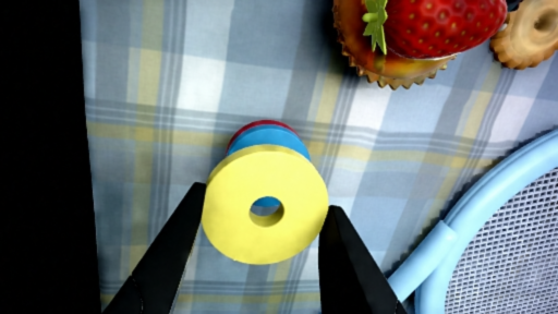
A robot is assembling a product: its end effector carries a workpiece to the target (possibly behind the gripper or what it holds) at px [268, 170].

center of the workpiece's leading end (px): (264, 201)
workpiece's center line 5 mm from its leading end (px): (265, 208)
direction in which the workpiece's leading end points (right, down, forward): [-0.17, -0.35, 0.92]
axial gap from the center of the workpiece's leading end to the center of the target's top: 44.0 mm
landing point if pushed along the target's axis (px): (255, 155)

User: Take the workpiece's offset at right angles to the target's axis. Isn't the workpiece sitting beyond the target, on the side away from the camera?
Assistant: No

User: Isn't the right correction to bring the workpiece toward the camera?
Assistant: No
